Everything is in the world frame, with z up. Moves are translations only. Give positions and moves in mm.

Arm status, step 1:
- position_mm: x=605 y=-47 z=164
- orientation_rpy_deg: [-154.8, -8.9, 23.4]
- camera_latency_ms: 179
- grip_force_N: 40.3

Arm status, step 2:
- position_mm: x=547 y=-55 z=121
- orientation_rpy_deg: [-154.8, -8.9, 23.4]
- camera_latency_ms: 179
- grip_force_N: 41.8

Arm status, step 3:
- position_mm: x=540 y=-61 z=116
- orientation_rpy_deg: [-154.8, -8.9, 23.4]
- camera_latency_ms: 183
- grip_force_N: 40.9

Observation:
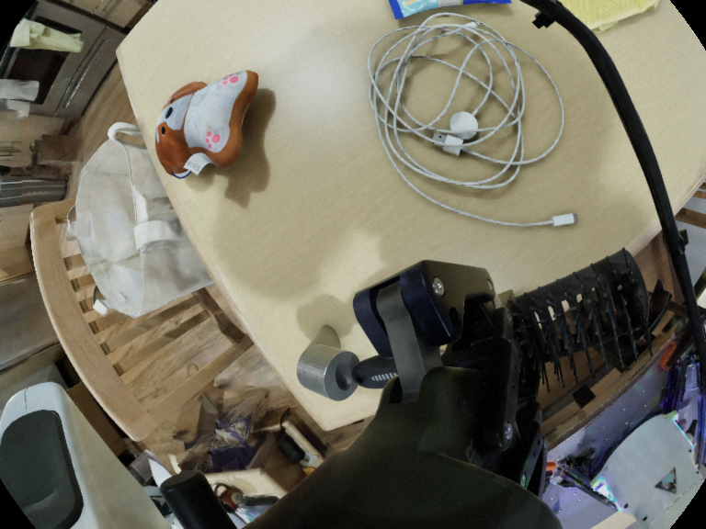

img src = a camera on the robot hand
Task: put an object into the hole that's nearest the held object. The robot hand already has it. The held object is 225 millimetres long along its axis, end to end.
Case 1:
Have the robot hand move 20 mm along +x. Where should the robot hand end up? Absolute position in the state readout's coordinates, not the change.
x=560 y=-61 z=116
